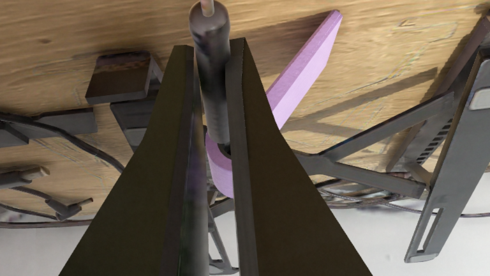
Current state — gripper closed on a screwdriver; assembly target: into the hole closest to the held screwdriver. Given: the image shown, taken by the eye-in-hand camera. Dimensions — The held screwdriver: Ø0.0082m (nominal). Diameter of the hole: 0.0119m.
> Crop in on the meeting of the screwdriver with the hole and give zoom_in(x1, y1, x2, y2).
zoom_in(180, 90, 300, 210)
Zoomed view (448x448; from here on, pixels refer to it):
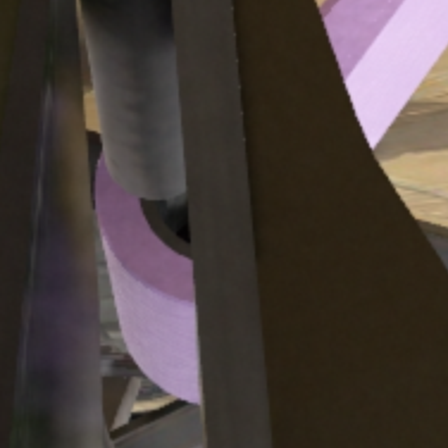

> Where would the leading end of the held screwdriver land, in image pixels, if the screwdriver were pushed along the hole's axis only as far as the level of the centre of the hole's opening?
(164, 226)

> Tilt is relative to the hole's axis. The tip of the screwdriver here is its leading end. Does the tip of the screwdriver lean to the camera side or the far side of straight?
It leans to the camera side, by 2.7°.

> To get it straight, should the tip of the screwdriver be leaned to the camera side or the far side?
Lean it 2.7° to the far side.

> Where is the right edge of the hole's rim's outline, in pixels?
(288, 182)

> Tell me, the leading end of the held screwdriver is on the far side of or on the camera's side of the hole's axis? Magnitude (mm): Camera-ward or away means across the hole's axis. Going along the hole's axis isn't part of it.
3.5 mm to the camera's side

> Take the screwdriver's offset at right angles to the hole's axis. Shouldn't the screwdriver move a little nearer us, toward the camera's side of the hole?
No

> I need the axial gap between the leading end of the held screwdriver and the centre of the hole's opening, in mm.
18.2

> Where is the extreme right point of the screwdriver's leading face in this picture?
(210, 153)

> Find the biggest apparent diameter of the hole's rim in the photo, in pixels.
136

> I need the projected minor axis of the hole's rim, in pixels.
127

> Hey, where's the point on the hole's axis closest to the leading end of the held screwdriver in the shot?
(220, 110)

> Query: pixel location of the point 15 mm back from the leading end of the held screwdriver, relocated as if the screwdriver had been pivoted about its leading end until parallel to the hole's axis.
(150, 83)

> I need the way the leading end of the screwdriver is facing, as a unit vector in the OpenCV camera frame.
[0.00, 0.37, 0.93]

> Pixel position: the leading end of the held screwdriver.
(157, 156)

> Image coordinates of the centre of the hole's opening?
(220, 185)

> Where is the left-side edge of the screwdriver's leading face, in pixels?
(105, 158)

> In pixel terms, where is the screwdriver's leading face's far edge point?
(155, 108)

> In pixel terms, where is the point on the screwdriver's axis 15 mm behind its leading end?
(148, 74)

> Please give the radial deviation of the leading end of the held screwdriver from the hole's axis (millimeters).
6.2
